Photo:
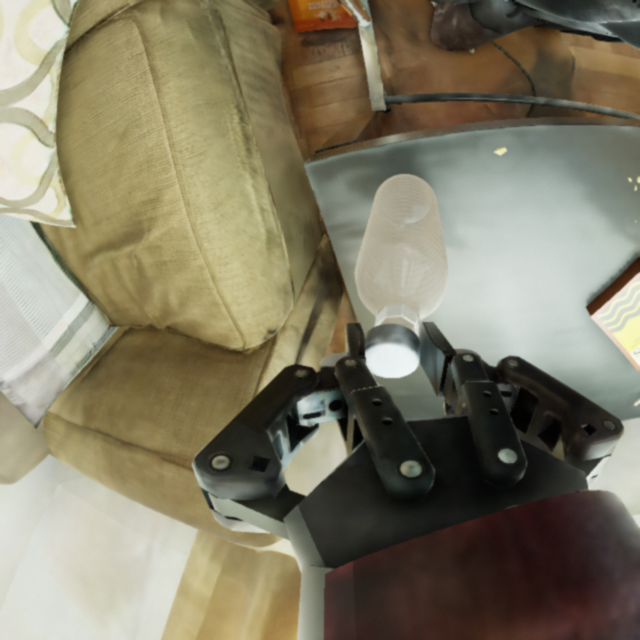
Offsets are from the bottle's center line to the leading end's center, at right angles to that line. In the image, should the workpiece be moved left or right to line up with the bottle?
Right
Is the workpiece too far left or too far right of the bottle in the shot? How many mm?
Left, 2 mm
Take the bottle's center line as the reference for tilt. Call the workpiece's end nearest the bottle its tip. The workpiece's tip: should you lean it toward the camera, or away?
away
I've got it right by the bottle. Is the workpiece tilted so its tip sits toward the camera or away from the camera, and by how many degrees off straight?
Tip toward the camera, 4°
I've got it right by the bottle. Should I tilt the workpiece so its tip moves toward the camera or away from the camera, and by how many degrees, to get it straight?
Tip away from the camera, 4°
